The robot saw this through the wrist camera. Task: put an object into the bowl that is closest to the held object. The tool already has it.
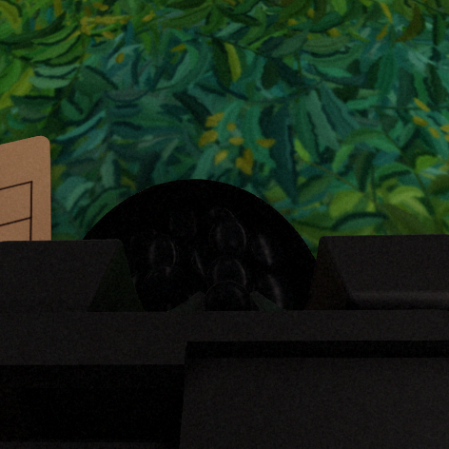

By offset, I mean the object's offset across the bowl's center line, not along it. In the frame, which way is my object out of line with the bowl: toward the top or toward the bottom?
top
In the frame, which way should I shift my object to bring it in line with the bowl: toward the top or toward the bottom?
bottom
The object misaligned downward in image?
No
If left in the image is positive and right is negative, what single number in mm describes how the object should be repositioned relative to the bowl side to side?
+16.3 mm
